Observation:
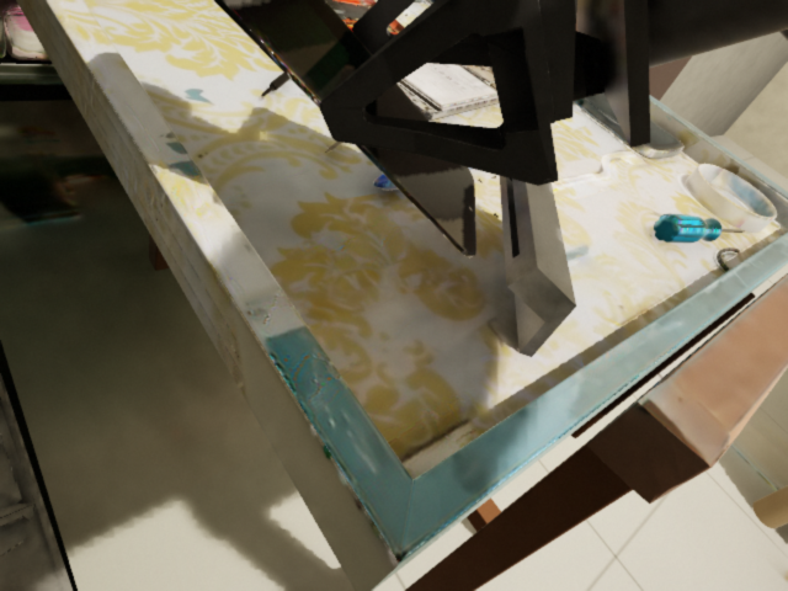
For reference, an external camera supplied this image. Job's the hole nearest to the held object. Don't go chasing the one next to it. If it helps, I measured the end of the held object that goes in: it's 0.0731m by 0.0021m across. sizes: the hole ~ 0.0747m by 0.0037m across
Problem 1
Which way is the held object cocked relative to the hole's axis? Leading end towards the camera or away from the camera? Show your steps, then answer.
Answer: If it were straight, the held object would be seen about 65° from end-on
It's seen about 62° from end-on
Its rear end leans 65 - 62 = 3° towards the camera, so its leading end points away from the camera
So: away
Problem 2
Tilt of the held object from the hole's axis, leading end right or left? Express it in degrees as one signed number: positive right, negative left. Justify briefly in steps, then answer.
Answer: Leading end at (474, 215)
50 mm back along its center line: (406, 141)
If it were straight, that would be at (401, 144)
The difference has a component of 6.1 px right
At about 2.33 px/mm, that's 6.1 / 2.33 = 2.6 mm
Its rear end leans asin(2.6 / 50) = 3° that way, so its leading end points left
So: -3
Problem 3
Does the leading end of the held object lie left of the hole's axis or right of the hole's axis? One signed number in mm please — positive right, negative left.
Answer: -14.7
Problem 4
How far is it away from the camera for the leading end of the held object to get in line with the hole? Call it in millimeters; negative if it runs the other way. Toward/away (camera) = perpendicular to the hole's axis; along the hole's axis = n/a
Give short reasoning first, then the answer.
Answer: Leading end at (474, 215), hole at (511, 210)
Gap along the axis ≈ 16.8 mm
Pushed straight in, it lands at (496, 237)
Its miss has a component of 8.6 px towards the camera
Scale that way ≈ 0.95 px/mm
Offset = 8.6 / 0.95 = 9.1 mm
So: 9.1
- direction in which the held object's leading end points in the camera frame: [0.66, 0.58, 0.47]
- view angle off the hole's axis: 62°
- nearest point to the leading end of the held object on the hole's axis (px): (490, 188)
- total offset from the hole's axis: 17.2 mm
